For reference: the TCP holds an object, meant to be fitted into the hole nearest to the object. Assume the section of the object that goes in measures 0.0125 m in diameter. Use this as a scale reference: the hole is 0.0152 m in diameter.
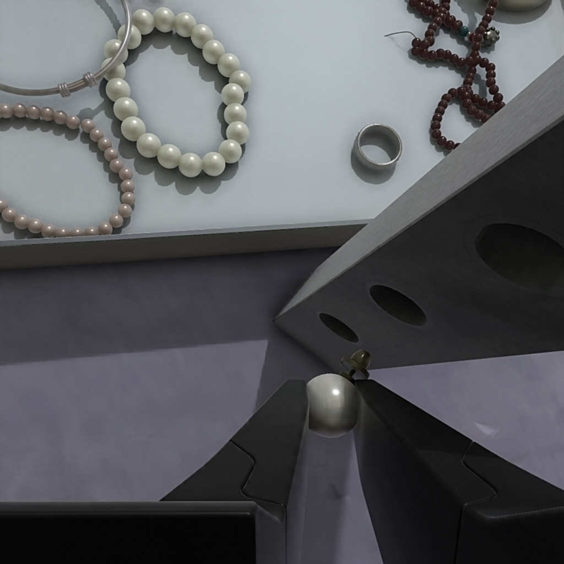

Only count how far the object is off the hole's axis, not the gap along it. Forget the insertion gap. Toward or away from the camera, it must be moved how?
Away from the camera
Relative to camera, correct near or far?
Far
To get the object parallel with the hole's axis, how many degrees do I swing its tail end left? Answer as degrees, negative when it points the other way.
-1
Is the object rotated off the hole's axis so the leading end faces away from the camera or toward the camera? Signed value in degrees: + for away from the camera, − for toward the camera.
0
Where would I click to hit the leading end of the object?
(366, 351)
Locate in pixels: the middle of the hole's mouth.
(397, 305)
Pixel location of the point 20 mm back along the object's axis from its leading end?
(313, 429)
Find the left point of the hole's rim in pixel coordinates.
(369, 288)
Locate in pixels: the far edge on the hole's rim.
(391, 315)
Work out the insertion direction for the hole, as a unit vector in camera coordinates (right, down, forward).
[0.58, -0.76, 0.28]
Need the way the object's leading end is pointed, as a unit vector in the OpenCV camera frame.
[0.59, -0.76, 0.28]
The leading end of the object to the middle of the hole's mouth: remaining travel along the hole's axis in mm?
14.8 mm
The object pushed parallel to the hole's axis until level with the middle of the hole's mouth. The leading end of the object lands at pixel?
(401, 299)
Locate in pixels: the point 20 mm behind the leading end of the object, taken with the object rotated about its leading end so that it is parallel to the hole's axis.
(314, 429)
